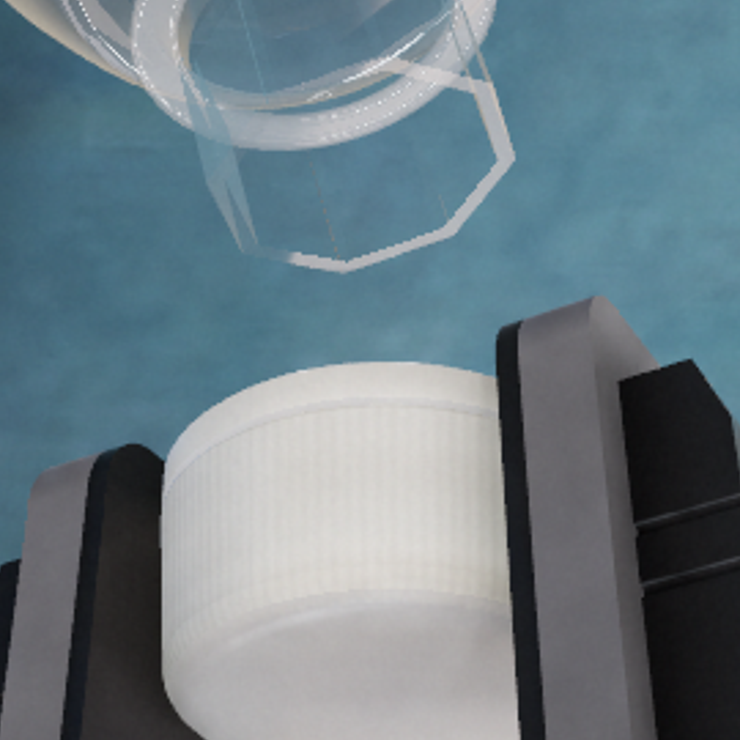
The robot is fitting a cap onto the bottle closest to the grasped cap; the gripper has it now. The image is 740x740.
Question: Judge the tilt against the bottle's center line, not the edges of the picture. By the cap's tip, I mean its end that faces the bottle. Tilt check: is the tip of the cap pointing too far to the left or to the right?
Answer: right

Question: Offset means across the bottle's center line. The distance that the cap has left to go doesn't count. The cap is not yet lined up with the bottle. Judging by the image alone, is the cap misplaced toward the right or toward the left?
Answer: Toward the left

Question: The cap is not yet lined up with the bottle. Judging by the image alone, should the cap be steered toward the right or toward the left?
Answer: Toward the right

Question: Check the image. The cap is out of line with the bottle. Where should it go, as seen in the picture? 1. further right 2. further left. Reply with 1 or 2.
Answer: 1
